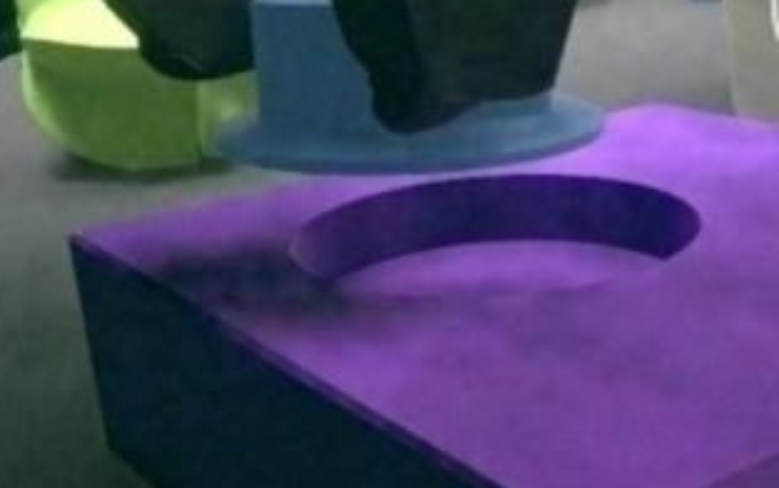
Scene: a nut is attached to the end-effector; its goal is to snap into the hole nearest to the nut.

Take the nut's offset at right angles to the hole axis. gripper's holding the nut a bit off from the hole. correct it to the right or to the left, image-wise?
to the right
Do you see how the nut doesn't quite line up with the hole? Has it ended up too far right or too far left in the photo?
It's ended up too far left.
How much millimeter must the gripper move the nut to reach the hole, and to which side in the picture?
7 mm to the right
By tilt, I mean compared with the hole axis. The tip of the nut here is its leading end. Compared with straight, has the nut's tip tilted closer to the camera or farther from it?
Closer to the camera.
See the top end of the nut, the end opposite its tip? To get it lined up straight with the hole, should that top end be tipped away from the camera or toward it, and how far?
Toward the camera, 2 degrees.
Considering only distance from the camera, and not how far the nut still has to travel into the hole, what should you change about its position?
Move it farther from the camera
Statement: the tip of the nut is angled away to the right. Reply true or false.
false
